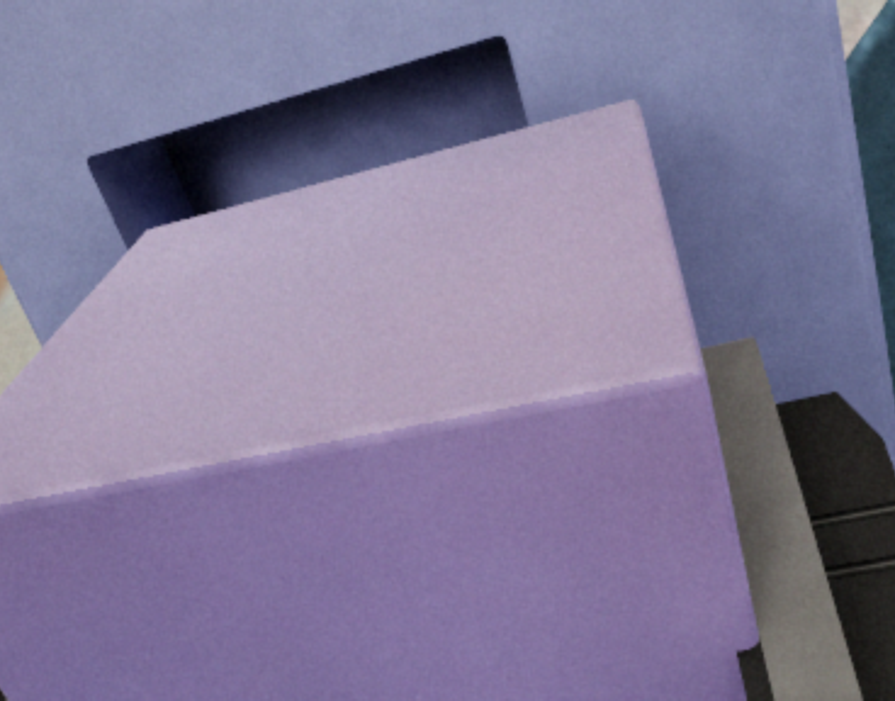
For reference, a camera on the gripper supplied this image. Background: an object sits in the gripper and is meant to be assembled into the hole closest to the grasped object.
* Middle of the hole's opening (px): (357, 299)
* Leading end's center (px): (452, 380)
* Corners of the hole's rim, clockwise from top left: (85, 157), (503, 32), (611, 428), (242, 507)
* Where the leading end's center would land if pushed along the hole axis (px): (465, 315)
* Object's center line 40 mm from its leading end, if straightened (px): (406, 615)
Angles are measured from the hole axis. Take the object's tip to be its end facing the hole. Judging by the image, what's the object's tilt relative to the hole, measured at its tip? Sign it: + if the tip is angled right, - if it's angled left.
-2°
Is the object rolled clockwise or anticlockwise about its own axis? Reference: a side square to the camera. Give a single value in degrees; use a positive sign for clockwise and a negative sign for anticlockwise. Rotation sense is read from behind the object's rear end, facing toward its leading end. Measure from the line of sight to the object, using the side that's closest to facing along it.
-25
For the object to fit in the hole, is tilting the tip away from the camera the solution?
Yes
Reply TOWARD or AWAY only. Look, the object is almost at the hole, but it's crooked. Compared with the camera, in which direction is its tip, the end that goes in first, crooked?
TOWARD
